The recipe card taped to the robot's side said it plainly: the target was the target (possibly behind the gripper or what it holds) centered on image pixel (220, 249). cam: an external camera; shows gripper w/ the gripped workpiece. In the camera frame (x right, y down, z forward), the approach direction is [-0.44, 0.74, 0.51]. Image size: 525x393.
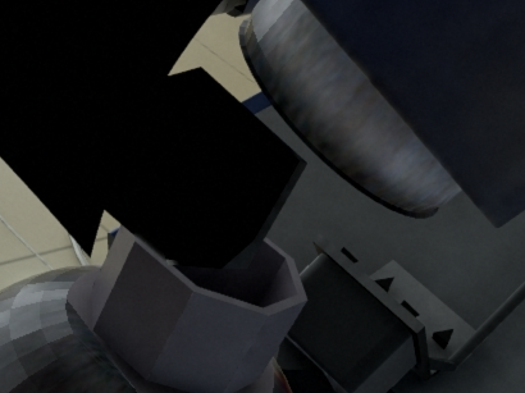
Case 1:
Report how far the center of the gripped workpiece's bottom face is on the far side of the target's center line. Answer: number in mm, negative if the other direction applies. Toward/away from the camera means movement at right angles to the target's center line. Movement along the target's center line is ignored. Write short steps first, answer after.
Leading end at [344, 114], target at [220, 249]
Gap along the axis ≈ 23.9 mm
Pushed straight on, it lands at [253, 271]
Its miss has a component of 3.0 px nearer to the camera
Scale that way ≈ 3.32 px/mm
Offset = 3.0 / 3.32 = 0.9 mm
Answer: -0.9
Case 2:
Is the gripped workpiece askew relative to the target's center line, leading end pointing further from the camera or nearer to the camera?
further
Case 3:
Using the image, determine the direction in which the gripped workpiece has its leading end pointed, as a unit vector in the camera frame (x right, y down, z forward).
[-0.62, 0.58, 0.54]
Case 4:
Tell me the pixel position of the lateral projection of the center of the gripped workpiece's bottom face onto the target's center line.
[306, 90]
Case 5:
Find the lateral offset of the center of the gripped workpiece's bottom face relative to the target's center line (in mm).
5.4
